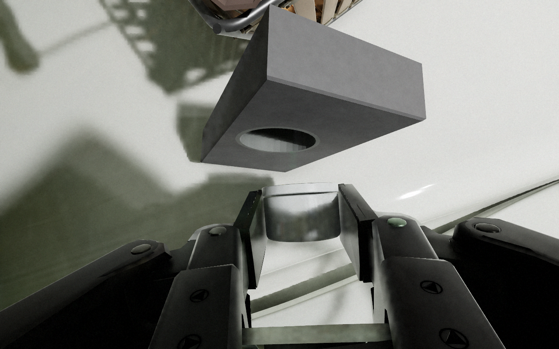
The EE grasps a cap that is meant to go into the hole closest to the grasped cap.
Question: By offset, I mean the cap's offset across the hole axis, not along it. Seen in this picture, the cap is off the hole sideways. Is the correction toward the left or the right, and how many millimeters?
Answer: Toward the left, 9.4 mm
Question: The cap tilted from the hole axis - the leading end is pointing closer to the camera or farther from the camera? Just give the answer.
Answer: Closer
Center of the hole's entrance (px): (277, 141)
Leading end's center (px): (299, 185)
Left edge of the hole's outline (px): (239, 141)
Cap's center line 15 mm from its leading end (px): (301, 223)
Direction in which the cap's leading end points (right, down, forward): [-0.06, -0.99, 0.11]
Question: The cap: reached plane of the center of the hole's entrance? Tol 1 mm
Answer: No
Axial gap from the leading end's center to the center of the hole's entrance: 18.8 mm
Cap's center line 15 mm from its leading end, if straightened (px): (299, 223)
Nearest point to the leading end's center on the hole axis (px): (276, 185)
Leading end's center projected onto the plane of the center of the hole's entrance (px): (299, 141)
